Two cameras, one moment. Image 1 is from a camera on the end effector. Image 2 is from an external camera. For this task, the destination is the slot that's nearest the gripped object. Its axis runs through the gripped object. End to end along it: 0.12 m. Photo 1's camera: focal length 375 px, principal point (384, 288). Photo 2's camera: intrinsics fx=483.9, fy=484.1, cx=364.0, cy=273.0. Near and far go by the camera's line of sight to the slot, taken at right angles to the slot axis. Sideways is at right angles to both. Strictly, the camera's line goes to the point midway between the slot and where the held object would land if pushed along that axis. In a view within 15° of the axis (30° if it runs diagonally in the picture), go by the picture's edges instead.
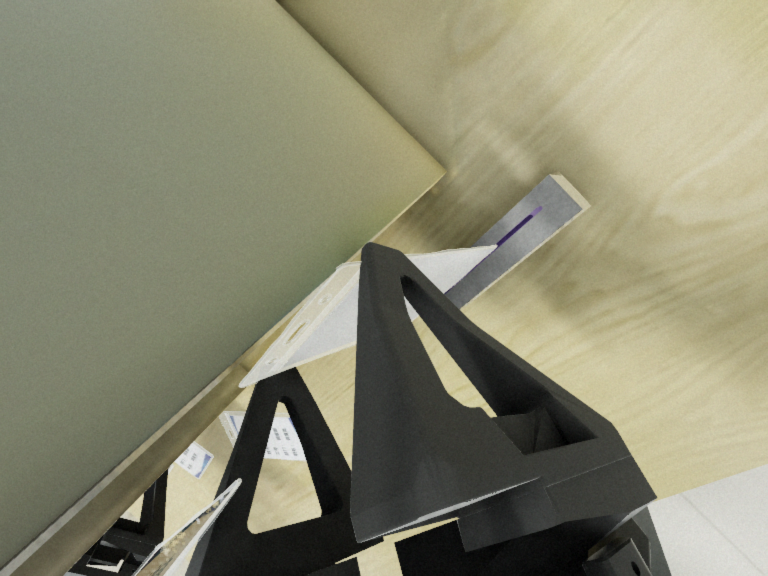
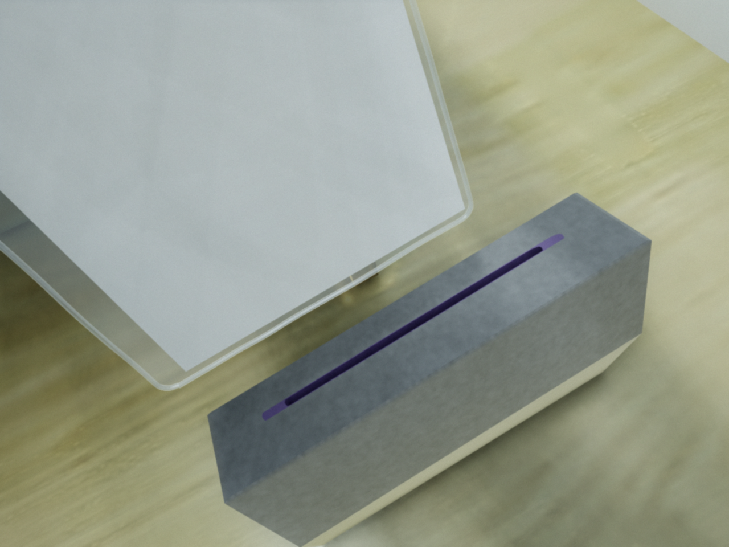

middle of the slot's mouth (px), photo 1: (482, 259)
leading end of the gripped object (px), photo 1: (450, 287)
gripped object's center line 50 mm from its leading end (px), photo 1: (400, 302)
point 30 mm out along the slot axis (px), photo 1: (463, 267)
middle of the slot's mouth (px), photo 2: (415, 323)
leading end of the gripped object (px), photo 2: (326, 302)
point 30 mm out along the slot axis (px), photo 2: (377, 243)
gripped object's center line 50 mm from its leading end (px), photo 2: (183, 78)
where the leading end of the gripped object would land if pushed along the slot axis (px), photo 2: (366, 365)
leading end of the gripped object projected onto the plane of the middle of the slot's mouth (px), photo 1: (467, 278)

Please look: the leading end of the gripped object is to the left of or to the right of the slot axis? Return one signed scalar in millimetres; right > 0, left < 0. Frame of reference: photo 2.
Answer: -16

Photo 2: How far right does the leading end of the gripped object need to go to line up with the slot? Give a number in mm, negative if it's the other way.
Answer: 16

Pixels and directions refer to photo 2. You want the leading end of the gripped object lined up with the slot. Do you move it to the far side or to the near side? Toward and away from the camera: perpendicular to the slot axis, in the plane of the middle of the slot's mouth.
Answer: far side

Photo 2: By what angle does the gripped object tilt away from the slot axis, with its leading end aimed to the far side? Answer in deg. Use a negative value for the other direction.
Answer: -6

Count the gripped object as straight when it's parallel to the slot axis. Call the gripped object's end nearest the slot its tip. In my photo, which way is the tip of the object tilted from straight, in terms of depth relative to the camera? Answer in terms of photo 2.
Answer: Toward the camera

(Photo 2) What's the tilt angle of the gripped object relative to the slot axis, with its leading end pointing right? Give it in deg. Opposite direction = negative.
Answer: 0
